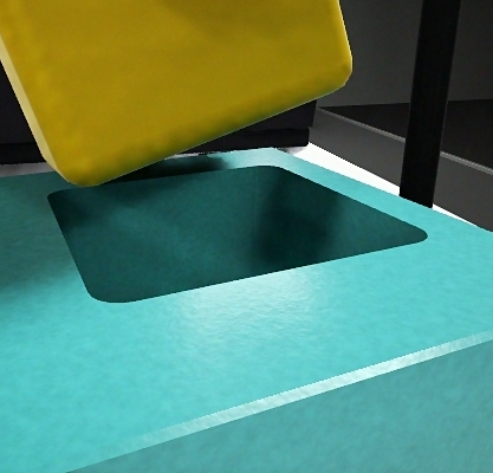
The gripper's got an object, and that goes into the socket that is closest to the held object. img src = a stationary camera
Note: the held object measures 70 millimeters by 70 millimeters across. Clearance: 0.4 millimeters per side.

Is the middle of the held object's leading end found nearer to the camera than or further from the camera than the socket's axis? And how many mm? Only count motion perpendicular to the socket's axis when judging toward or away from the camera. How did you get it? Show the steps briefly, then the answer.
Leading end at [183, 135], socket at [214, 211]
Gap along the axis ≈ 14.0 mm
Pushed straight in, it lands at [185, 186]
Its miss has a component of 26.1 px further from the camera
Scale that way ≈ 1.16 px/mm
Offset = 26.1 / 1.16 = 22.5 mm
Answer: Further, 22.5 mm

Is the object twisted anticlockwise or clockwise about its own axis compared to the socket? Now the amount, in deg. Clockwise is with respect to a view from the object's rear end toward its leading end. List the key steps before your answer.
Across its leading end, its midline runs from [66, 180] to [286, 95]
Matched to the socket, that would run from [67, 180] to [285, 95]
So it's rolled about 1° clockwise
Answer: Clockwise, 1°

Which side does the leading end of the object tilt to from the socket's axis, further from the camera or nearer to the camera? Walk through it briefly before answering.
If it were straight, the object would be seen about 79° from end-on
It's seen about 84° from end-on
Its rear end leans 84 - 79 = 5° further from the camera, so its leading end points nearer to the camera
Answer: Nearer

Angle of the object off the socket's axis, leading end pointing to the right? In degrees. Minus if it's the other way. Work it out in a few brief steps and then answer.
Leading end at [183, 135]
30 mm back along its center line: [143, 21]
If it were straight, that would be at [178, 13]
The difference has a component of 36.1 px to the left
At about 4.03 px/mm, that's 36.1 / 4.03 = 9.0 mm
Its rear end leans asin(9.0 / 30) = 17° that way, so its leading end points to the right
Answer: 17

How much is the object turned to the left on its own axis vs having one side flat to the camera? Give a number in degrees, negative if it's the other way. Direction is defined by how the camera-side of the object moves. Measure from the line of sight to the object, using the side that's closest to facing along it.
-16

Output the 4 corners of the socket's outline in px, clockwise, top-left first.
[44, 191], [273, 163], [441, 237], [95, 309]

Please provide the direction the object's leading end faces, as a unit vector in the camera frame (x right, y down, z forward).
[0.32, 0.90, 0.30]

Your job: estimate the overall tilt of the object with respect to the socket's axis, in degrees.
18°
